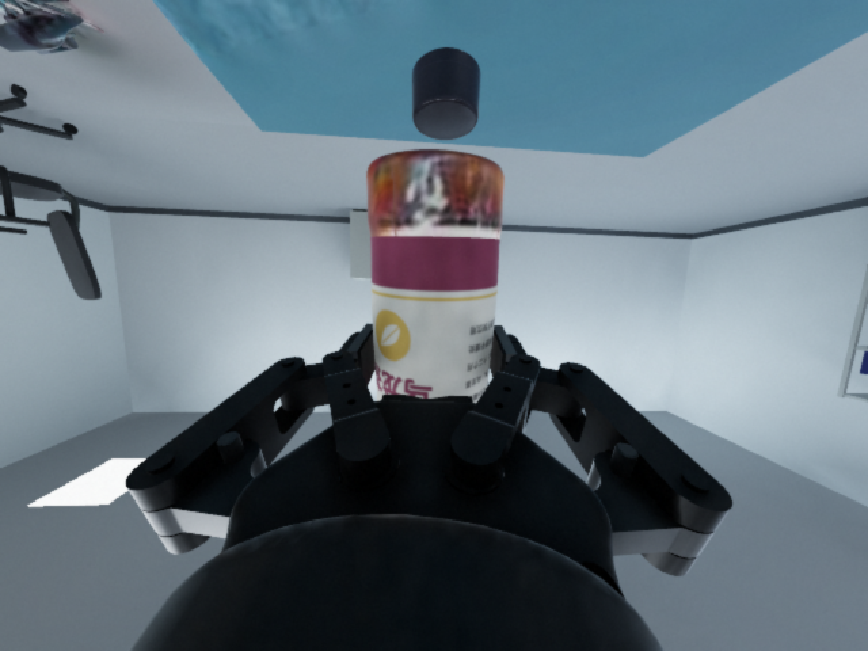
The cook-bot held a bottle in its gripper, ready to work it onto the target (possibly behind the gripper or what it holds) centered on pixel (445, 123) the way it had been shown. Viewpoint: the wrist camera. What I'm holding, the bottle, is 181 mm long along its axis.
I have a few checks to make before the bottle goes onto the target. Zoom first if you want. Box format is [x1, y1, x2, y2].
[270, 40, 620, 390]
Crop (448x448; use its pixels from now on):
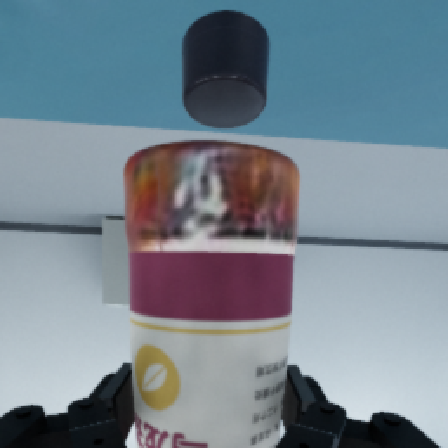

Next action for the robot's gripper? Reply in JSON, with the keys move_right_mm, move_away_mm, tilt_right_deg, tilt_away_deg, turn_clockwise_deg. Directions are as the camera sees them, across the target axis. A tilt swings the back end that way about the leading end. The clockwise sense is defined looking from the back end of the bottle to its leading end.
{"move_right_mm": 3.9, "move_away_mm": 1.7, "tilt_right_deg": -1, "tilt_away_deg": -10, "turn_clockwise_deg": 0}

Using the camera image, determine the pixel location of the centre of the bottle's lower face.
(211, 164)

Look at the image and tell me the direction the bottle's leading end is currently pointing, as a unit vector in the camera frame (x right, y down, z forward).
[0.02, -0.96, -0.29]

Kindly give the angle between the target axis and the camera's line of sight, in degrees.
59 degrees

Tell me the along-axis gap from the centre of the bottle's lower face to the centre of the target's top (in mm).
20.4 mm

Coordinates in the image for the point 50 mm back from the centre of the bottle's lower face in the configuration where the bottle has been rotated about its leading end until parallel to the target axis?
(207, 303)

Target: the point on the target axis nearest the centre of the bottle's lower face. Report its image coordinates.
(222, 166)

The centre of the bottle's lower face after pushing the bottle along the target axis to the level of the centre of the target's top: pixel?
(213, 103)
